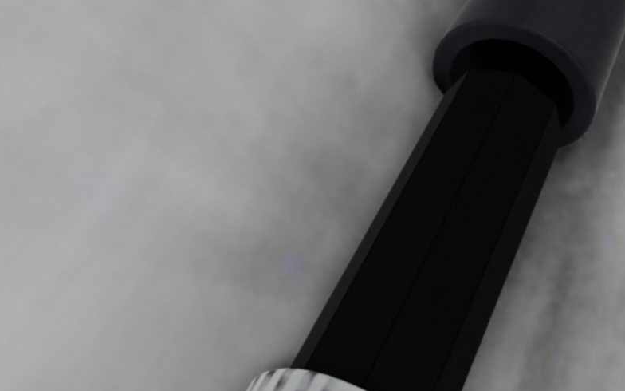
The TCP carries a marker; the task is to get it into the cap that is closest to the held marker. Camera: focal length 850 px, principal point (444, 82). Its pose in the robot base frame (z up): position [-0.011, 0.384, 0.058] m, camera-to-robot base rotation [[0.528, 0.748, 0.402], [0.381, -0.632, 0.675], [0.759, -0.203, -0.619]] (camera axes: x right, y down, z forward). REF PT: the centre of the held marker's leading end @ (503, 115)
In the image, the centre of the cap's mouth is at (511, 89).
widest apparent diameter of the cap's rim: 131 px
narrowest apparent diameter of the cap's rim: 91 px

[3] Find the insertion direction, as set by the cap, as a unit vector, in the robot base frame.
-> [0.00, 1.00, 0.00]
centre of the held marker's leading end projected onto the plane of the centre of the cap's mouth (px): (519, 82)

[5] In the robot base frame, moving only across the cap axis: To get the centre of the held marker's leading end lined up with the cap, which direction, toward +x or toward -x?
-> +x

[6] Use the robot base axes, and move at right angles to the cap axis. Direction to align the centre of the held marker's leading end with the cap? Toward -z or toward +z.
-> -z
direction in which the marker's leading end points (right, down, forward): [0.37, -0.63, 0.68]

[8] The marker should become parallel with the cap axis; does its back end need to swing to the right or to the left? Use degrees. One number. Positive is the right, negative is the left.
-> -1
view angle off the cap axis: 46 degrees

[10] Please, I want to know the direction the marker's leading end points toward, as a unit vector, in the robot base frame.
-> [-0.01, 1.00, -0.02]
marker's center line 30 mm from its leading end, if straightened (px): (387, 342)

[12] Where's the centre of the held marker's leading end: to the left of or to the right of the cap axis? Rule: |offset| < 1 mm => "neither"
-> neither

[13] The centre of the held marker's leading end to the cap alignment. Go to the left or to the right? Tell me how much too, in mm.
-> left, 0.5 mm
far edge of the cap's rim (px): (491, 128)

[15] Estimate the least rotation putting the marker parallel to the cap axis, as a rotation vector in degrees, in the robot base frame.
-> [1, 0, 0]

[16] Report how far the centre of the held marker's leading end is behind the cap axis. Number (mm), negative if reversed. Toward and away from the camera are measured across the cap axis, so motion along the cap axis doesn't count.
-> -1.6

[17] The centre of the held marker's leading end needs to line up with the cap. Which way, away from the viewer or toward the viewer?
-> away
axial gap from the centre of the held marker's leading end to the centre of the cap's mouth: 5.8 mm
